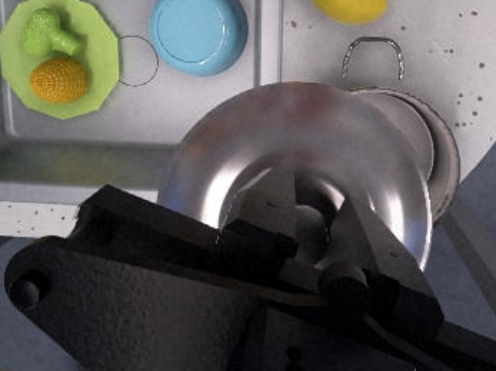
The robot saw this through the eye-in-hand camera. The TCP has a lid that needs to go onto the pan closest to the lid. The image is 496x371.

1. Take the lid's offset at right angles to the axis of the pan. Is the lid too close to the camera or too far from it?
Too close
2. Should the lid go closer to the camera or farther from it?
Farther
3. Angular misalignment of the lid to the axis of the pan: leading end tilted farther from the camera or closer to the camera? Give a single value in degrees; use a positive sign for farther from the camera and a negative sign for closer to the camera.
11
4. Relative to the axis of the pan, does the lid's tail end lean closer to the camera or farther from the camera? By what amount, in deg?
11° closer
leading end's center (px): [296, 219]
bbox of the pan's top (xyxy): [286, 86, 461, 252]
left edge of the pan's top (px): [287, 181]
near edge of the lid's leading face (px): [276, 83]
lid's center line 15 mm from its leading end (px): [298, 230]
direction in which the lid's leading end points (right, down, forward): [-0.05, 0.05, 1.00]
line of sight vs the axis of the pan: 20°
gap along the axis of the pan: 94.3 mm
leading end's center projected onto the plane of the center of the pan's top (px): [306, 147]
